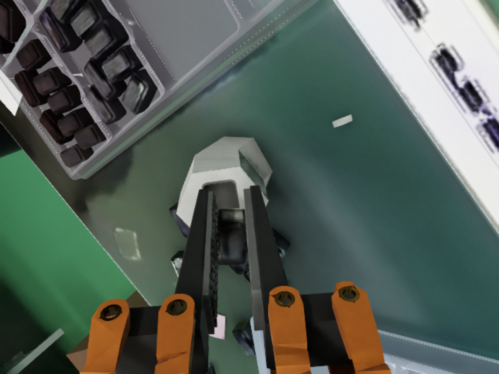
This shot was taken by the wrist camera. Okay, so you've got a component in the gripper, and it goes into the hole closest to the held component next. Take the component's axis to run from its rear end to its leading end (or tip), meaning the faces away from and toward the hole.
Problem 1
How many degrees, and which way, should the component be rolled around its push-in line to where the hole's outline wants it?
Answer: 9° counterclockwise.
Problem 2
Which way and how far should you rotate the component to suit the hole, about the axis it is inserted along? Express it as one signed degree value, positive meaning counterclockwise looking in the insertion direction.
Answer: +9°
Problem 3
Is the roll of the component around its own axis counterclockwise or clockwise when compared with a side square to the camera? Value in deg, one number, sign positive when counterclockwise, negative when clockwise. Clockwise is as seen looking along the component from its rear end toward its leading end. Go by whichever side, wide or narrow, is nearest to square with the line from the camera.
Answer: -2
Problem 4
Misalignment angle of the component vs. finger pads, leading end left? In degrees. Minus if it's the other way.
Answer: 0
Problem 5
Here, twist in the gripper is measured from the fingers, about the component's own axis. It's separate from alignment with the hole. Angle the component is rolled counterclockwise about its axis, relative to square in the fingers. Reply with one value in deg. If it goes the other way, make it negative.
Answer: -5
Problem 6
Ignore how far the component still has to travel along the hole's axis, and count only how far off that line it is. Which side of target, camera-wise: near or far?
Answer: Far.
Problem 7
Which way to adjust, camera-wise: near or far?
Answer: Near.
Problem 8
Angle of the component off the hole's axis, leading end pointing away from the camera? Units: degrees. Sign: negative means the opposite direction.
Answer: -7
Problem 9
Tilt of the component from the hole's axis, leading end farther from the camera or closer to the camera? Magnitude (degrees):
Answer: 7° closer
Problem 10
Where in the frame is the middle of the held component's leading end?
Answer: (231, 229)
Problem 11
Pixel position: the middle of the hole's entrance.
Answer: (222, 207)
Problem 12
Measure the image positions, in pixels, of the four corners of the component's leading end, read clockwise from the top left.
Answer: (216, 207), (246, 207), (244, 250), (217, 250)
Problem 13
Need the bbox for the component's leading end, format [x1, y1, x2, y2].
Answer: [216, 207, 246, 250]
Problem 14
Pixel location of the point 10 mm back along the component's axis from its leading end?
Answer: (231, 242)
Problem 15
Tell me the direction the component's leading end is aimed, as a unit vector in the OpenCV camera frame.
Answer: [-0.06, -0.52, 0.85]
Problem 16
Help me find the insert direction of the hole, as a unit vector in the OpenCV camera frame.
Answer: [-0.07, -0.42, 0.91]
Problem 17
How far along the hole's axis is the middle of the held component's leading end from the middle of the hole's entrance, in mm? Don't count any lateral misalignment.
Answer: 16.8 mm
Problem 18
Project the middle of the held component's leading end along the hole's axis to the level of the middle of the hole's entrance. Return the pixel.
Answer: (230, 213)
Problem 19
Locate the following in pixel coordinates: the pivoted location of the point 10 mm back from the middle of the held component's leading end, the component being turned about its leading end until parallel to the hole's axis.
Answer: (231, 240)
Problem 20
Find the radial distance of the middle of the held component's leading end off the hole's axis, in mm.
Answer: 5.8
